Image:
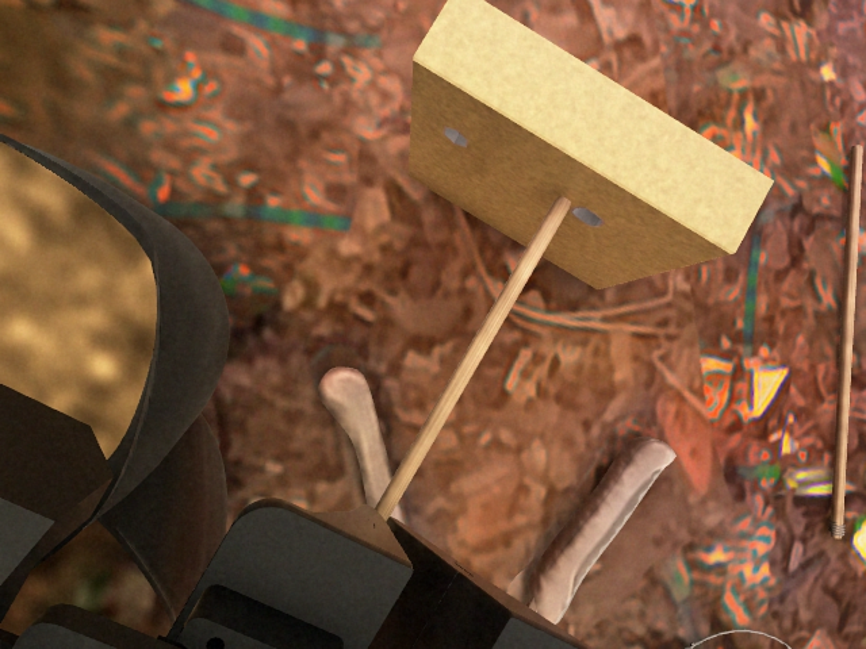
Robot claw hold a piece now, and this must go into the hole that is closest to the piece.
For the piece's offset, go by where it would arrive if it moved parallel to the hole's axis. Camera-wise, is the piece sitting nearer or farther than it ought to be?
nearer
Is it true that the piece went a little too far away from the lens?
No
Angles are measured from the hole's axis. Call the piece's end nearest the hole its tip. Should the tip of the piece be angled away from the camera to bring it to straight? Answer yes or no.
yes
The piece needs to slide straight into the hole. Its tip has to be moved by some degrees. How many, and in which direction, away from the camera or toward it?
3 degrees, away from the camera.
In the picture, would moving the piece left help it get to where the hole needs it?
No
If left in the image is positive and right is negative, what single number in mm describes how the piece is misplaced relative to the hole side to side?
+8.9 mm
